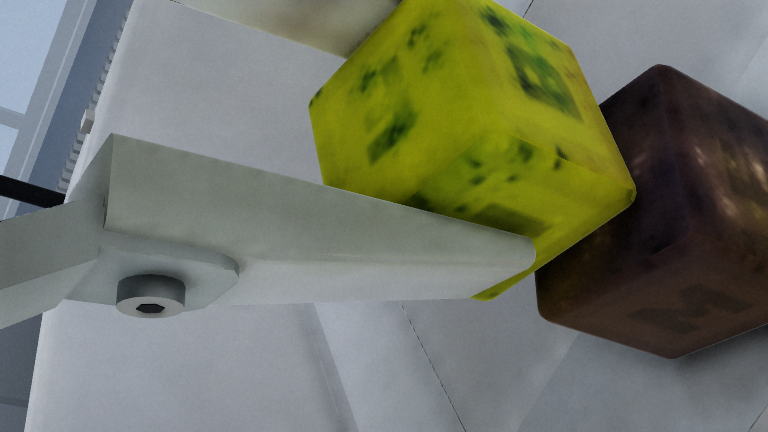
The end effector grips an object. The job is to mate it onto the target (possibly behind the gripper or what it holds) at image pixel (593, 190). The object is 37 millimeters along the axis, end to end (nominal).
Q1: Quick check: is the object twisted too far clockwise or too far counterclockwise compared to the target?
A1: counterclockwise

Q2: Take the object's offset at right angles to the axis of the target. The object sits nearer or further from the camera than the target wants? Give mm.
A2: Further, 12 mm.

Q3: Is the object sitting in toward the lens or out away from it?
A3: out

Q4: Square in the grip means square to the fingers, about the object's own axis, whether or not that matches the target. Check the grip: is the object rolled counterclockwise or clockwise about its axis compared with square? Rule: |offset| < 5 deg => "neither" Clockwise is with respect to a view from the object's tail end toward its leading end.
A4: Counterclockwise

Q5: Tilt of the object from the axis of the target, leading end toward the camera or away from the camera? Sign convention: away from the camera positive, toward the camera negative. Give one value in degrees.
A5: 11

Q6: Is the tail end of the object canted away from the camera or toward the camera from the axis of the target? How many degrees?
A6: Toward, 11 deg
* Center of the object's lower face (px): (531,176)
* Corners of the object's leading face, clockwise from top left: (443,157), (574,45), (646,200), (489,307)
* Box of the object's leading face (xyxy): [443, 45, 646, 307]
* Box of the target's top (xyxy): [519, 57, 693, 318]
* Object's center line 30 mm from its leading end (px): (412,126)
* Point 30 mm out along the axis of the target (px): (455,132)
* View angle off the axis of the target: 50 deg
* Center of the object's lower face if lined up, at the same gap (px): (573,182)
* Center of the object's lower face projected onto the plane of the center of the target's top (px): (551,184)
